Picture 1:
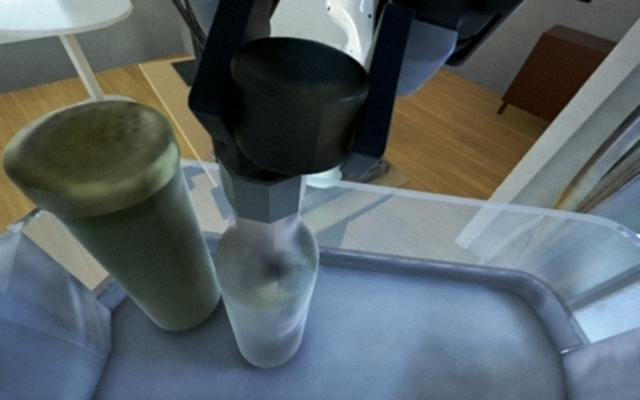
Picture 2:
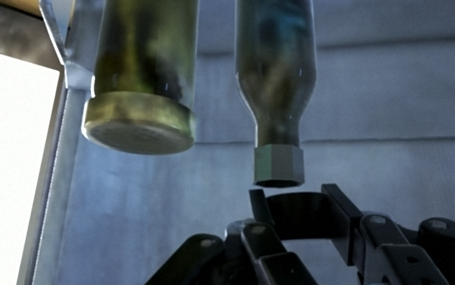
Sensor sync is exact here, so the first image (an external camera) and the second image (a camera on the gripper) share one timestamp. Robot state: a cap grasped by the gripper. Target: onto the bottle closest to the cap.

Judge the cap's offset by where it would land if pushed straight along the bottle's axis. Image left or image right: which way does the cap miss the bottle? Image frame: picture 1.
Image right

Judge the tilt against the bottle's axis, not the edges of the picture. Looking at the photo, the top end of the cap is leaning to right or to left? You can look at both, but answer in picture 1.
right

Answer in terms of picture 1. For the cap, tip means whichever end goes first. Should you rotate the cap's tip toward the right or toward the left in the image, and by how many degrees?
Toward the right, 3.3°

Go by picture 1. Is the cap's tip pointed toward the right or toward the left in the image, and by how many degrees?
Toward the left, 3.3°
